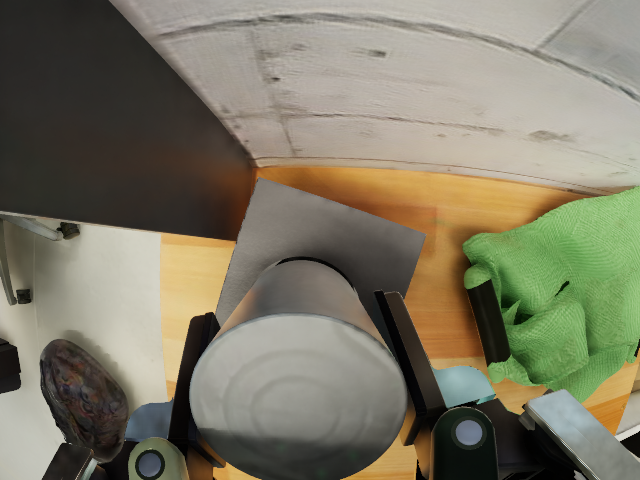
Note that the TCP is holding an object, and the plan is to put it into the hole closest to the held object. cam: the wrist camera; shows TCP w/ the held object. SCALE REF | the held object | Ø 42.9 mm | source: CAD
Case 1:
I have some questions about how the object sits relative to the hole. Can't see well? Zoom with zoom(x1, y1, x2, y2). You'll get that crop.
zoom(200, 200, 440, 440)
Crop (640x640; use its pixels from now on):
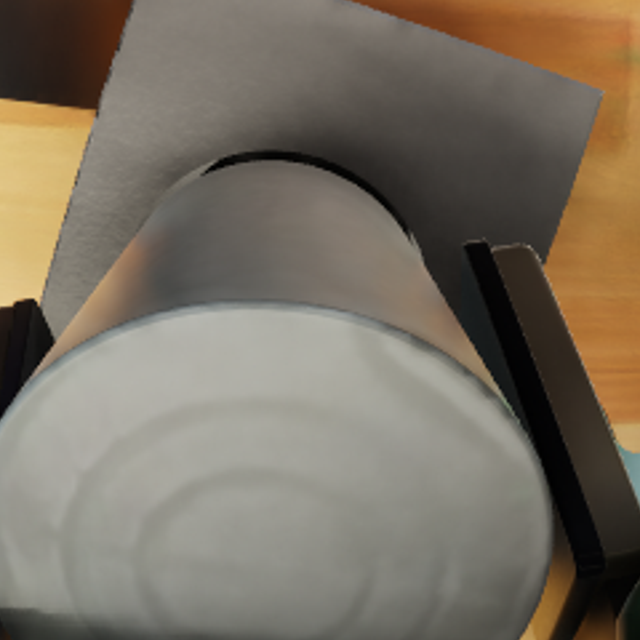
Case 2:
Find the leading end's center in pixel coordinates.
[271, 311]
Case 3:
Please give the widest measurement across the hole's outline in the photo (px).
311
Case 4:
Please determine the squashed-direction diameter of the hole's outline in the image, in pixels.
295
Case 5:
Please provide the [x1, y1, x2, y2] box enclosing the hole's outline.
[120, 150, 429, 448]
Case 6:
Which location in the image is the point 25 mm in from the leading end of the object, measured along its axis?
[268, 383]
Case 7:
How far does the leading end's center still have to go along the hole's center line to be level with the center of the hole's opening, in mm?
3.5 mm
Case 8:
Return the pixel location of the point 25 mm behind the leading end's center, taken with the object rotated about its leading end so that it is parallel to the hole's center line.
[250, 368]
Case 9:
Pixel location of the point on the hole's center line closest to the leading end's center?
[270, 312]
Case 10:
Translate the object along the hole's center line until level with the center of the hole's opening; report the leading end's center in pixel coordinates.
[274, 305]
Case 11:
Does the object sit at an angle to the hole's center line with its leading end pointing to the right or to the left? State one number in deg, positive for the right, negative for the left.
-5
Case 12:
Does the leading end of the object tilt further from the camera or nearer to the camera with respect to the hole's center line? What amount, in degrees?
2° nearer
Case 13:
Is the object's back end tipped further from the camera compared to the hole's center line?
Yes
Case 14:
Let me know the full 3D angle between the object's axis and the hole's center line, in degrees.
6
